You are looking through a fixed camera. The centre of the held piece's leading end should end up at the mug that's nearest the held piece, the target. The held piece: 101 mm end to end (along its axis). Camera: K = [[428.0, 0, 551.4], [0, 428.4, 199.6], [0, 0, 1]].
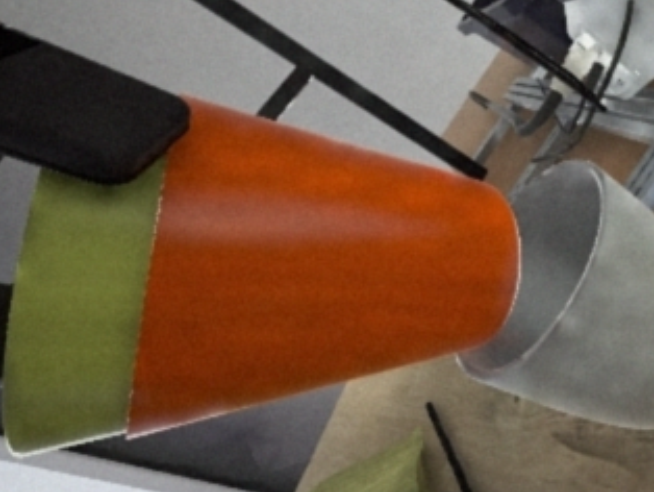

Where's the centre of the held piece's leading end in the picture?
(474, 262)
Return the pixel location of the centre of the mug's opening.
(520, 257)
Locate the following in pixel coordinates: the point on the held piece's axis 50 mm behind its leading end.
(326, 259)
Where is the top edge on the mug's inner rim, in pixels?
(573, 164)
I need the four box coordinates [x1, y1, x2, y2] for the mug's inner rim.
[456, 164, 599, 370]
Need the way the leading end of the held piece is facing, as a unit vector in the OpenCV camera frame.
[0.75, 0.11, 0.66]
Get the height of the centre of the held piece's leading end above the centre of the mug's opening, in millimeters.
16.6 mm
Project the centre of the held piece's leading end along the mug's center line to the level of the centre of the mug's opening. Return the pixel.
(509, 281)
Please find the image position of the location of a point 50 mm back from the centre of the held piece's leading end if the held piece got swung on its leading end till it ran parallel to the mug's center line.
(345, 191)
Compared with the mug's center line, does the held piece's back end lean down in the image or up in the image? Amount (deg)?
down, 23°
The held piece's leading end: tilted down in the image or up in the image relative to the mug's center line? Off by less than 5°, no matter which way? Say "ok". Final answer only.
up
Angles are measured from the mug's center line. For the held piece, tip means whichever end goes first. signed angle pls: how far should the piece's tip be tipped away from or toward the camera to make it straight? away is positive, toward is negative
-14°
